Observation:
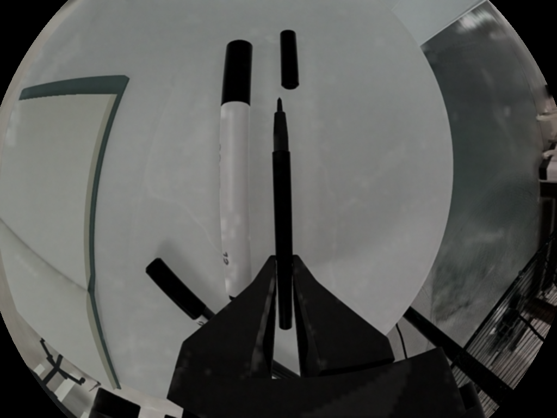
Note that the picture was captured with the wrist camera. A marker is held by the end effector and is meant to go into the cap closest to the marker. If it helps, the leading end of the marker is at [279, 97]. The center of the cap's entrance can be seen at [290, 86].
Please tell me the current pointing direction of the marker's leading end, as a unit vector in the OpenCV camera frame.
[-0.03, -0.99, -0.12]
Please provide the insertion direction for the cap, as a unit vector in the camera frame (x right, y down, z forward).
[-0.01, -0.99, -0.11]
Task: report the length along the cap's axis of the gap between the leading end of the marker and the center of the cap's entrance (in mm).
6.9
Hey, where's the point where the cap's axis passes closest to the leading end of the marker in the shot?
[290, 97]
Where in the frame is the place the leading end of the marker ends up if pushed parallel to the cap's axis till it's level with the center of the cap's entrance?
[279, 86]
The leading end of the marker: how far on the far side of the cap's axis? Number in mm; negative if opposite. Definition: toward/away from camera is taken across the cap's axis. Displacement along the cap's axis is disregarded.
-0.8
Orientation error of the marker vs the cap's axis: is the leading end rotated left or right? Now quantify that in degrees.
1 degree left
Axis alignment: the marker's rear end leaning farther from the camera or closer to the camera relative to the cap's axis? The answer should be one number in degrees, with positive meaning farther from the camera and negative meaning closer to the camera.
1
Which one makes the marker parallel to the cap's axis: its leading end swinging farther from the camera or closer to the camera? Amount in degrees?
1 degree farther
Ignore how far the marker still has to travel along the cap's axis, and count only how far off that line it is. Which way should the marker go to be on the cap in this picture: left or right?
right
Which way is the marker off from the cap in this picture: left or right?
left
